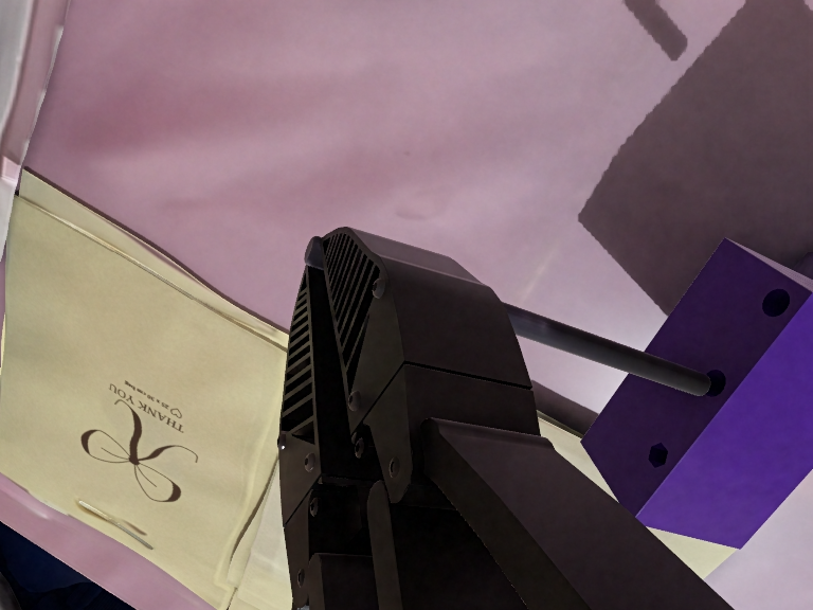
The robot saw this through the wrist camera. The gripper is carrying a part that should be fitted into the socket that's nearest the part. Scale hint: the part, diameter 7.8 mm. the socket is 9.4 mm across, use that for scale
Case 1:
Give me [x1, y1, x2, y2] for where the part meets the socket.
[620, 330, 740, 450]
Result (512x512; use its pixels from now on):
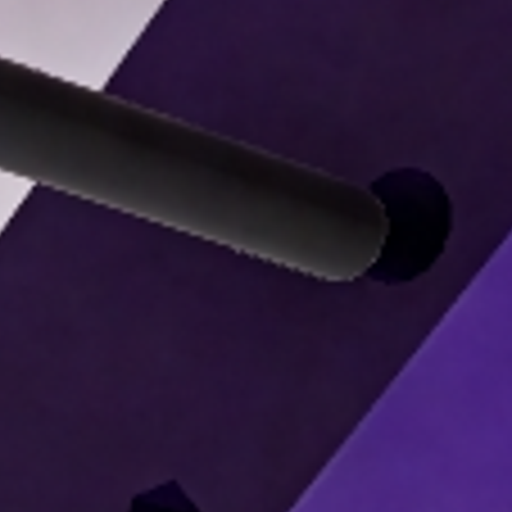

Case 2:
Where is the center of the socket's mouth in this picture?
[399, 225]

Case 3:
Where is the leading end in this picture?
[350, 234]

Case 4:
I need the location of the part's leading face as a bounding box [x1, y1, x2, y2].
[309, 184, 393, 284]

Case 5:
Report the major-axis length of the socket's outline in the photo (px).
121

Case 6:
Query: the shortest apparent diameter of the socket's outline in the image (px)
97

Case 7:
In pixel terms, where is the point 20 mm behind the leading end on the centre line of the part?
[162, 169]

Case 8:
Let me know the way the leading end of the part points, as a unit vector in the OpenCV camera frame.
[0.88, 0.29, 0.37]

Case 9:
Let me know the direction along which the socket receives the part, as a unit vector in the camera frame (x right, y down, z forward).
[0.88, 0.30, 0.36]

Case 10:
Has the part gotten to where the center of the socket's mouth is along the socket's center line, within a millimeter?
No

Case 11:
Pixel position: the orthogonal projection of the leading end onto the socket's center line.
[347, 206]

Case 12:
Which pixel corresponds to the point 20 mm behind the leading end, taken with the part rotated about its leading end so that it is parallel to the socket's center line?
[162, 165]

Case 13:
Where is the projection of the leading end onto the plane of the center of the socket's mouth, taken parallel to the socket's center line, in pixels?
[403, 253]

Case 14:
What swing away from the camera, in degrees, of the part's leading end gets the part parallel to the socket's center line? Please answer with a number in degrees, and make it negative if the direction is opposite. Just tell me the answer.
0

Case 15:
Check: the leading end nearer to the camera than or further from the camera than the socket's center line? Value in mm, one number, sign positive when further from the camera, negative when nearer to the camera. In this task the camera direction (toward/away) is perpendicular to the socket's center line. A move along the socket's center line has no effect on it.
-1

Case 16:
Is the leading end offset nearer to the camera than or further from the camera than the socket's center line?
Nearer

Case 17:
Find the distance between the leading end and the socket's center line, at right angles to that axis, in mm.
2
